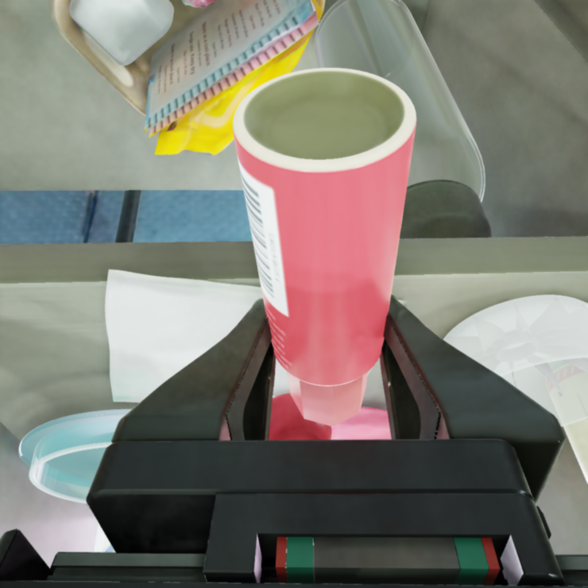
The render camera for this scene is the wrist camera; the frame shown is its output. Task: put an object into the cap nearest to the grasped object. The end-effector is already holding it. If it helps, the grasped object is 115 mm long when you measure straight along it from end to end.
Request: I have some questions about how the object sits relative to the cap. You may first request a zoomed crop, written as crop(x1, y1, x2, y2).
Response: crop(210, 230, 560, 580)
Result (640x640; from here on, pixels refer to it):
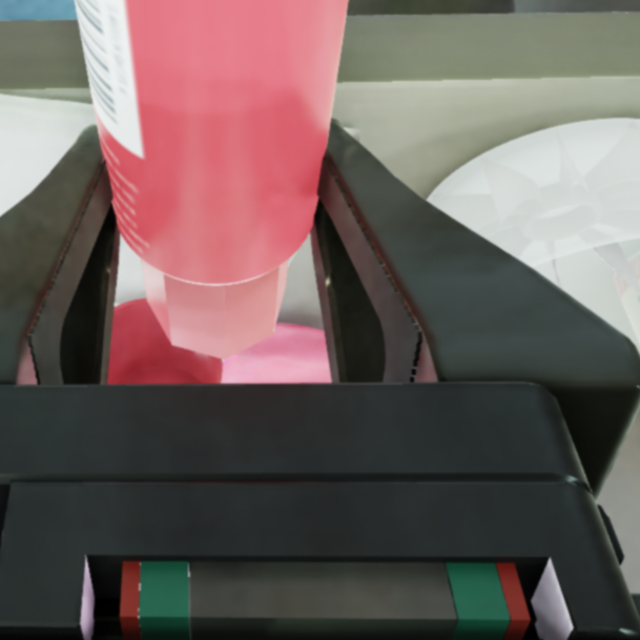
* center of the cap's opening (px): x=147, y=365
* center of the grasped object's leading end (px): x=216, y=294
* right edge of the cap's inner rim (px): x=217, y=356
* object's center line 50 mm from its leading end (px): x=213, y=148
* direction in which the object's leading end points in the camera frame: [0.06, 0.62, 0.78]
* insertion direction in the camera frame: [0.08, 0.63, 0.77]
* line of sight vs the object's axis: 27°
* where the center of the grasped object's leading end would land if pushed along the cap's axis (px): x=218, y=348
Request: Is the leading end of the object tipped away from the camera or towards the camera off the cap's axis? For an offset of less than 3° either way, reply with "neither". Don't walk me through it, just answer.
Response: neither
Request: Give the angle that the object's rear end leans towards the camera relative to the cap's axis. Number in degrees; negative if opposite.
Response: 0
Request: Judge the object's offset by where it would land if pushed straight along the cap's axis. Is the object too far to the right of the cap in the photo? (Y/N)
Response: Y
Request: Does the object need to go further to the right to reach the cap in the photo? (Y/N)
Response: N
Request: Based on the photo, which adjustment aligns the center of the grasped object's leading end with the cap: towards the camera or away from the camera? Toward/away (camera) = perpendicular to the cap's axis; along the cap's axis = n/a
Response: towards
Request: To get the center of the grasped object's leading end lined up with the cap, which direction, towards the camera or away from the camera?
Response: towards
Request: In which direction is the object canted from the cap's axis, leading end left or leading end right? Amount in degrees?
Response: left, 1°
